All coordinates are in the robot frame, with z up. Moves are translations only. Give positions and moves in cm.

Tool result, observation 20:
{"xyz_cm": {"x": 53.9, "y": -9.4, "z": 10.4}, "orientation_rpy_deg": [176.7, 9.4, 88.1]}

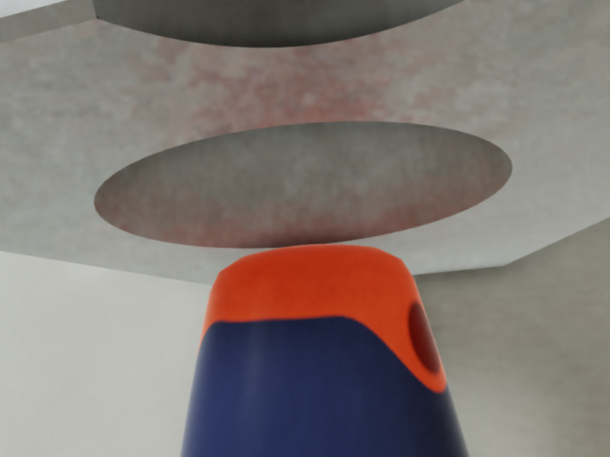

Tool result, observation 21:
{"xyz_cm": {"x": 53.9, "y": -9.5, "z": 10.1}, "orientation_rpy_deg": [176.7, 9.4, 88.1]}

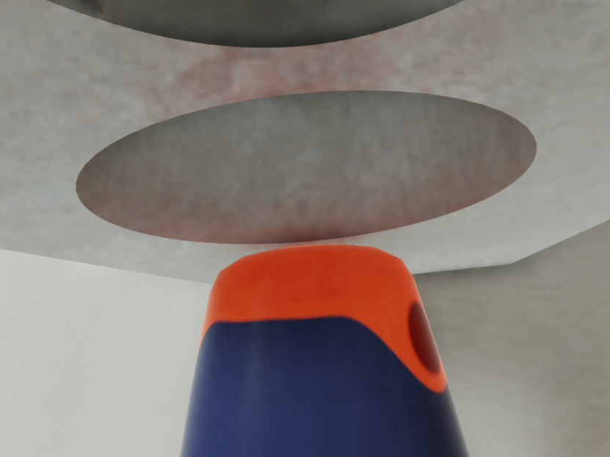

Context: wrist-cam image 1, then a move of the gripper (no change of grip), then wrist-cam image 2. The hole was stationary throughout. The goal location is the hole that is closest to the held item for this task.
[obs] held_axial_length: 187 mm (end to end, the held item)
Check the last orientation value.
[176.7, 9.4, 88.1]
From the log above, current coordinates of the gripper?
{"x": 53.9, "y": -9.5, "z": 10.1}
